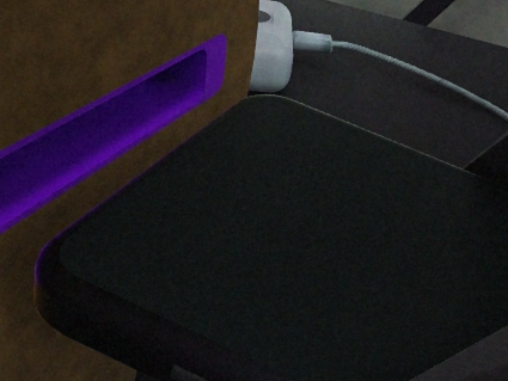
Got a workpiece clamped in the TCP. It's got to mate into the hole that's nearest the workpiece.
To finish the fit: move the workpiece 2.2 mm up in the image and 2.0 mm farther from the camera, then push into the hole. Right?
No. Swing the workpiece's tail end 3° up in the image and 4° closer to the camera, pivoting on its leading end. Then make that move, and push it straight in.
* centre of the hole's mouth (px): (94, 137)
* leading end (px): (156, 173)
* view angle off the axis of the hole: 59°
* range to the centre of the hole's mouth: 15.9 cm
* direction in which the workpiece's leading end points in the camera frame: [-0.91, -0.38, 0.16]
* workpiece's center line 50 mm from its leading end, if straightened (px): (418, 269)
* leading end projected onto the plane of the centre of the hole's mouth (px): (84, 146)
